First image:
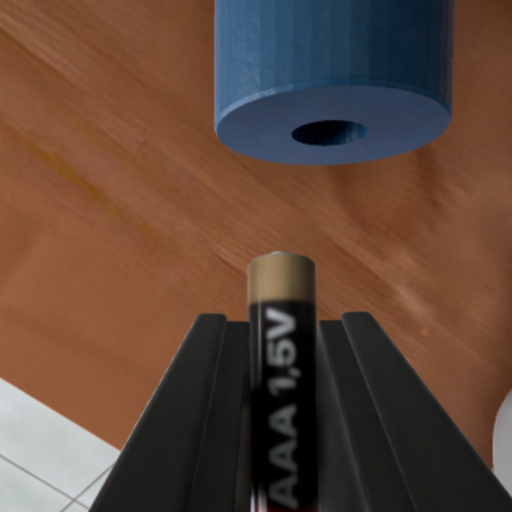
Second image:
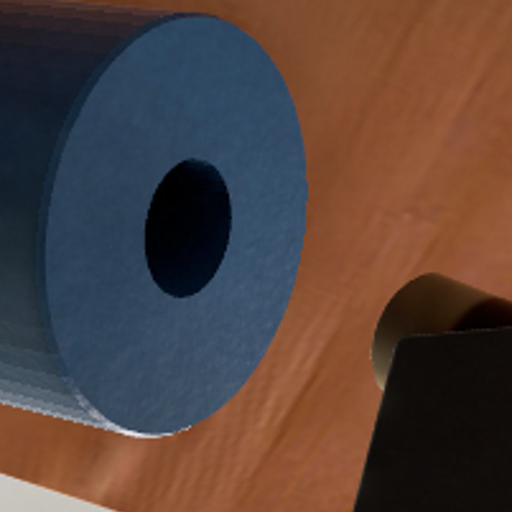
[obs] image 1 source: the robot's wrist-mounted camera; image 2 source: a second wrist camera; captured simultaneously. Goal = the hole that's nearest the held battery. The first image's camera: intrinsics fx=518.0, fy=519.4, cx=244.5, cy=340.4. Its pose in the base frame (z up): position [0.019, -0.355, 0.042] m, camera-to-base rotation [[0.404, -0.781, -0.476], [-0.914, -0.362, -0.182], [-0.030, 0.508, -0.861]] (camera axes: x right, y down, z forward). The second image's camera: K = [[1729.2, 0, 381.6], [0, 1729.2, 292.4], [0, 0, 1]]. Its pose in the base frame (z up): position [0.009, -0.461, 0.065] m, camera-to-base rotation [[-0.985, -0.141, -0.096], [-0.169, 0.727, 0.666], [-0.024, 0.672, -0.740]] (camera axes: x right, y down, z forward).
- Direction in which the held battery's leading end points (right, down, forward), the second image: [-0.72, -0.29, 0.63]
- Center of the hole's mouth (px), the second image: (189, 228)
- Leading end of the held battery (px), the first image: (281, 255)
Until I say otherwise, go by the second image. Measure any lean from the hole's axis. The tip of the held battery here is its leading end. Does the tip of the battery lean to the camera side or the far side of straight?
It leans to the far side, by 9°.
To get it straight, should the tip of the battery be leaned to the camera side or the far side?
Lean it 9° to the camera side.
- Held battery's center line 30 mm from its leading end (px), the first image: (283, 456)
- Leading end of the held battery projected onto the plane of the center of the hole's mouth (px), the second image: (215, 293)
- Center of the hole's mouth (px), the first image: (329, 133)
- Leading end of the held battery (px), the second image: (401, 329)
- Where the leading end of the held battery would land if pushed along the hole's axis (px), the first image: (282, 133)
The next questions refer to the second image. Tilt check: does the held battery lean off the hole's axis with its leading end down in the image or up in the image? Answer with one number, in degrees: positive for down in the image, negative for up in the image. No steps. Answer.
-9
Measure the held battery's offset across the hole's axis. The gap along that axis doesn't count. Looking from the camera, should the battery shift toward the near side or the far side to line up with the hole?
Near side
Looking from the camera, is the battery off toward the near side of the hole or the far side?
Far side
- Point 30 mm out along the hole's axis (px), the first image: (326, 332)
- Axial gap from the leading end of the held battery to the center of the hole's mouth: 18.2 mm
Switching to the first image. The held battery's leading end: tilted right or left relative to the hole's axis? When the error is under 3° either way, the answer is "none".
none
